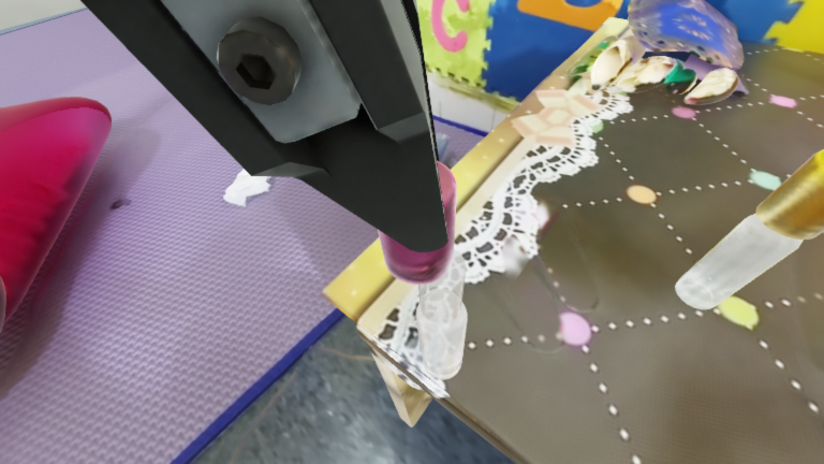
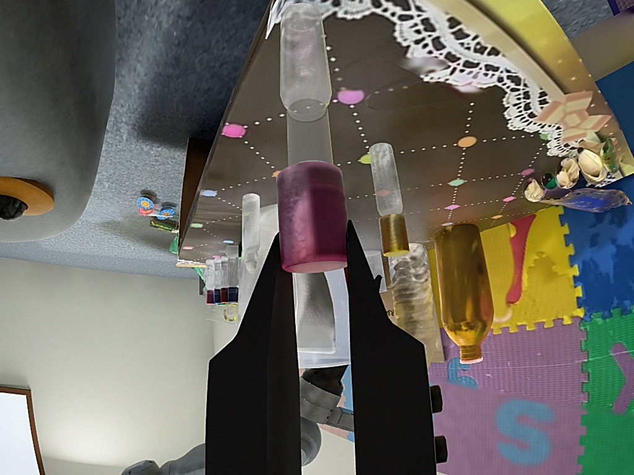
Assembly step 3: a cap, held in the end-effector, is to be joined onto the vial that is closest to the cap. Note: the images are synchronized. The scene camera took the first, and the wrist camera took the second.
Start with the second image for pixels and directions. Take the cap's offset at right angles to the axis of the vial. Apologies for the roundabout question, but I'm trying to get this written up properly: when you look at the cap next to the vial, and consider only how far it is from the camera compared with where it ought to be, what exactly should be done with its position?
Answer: Move it farther from the camera
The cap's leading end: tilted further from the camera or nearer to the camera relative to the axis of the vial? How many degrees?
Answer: 0°
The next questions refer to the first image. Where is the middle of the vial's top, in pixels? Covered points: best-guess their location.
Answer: (441,265)
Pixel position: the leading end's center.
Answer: (418,254)
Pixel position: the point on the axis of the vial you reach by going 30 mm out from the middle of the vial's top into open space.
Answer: (442,176)
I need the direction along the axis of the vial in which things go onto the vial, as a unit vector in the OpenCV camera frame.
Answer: [0.06, 0.62, 0.78]
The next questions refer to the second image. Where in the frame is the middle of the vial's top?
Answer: (311,171)
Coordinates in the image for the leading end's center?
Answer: (309,177)
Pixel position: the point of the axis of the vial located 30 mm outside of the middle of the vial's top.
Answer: (317,279)
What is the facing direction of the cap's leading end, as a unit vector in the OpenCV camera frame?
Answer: [-0.09, -0.96, 0.27]
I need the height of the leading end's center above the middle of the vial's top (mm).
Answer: 4.5 mm
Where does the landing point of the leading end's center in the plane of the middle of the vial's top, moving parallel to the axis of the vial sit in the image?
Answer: (308,161)
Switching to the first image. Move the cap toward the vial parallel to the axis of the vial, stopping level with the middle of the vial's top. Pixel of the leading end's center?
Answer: (419,265)
